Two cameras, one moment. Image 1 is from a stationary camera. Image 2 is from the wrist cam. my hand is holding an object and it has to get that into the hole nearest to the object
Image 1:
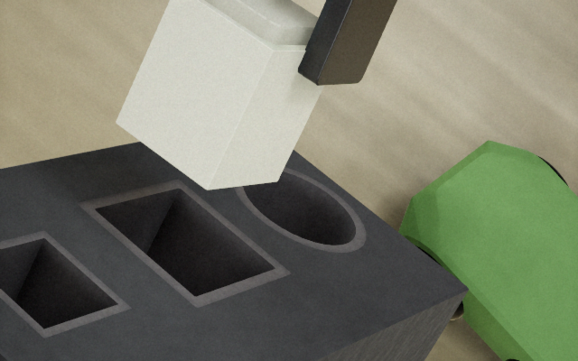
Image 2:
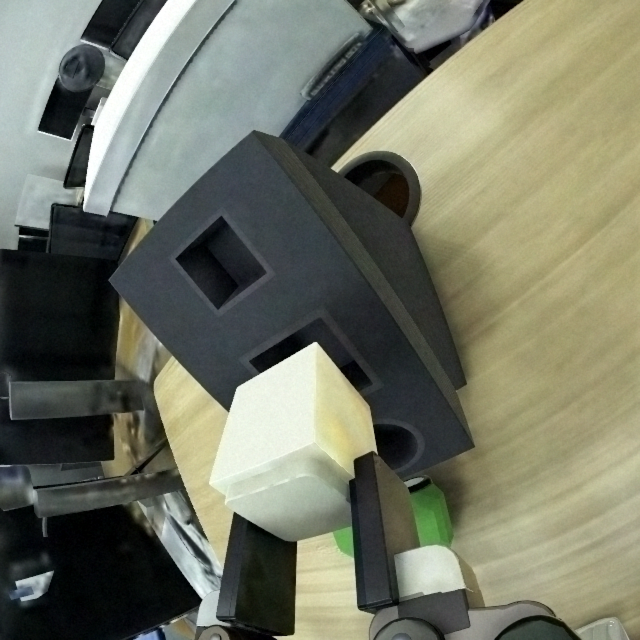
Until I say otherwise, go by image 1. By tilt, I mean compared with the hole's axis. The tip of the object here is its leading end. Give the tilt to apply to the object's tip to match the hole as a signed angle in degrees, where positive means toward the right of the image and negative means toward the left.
-2°
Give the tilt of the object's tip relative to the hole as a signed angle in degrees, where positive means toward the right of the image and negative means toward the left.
+2°
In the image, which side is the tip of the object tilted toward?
Right
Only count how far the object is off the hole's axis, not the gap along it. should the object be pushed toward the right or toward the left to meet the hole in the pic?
toward the right
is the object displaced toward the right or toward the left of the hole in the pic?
toward the left
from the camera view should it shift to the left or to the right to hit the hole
to the right
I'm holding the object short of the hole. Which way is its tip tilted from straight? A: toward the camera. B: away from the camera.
A
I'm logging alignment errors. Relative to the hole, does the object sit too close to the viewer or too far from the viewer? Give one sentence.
It sits too close to the viewer.
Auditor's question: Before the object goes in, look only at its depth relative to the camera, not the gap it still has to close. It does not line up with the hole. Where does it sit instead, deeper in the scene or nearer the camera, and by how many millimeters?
Nearer the camera, 3 mm
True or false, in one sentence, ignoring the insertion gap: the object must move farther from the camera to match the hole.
True, it must move farther from the camera.
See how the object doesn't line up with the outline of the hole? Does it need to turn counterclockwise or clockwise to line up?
counterclockwise
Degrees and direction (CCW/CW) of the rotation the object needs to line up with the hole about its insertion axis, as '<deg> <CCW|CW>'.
2 CCW
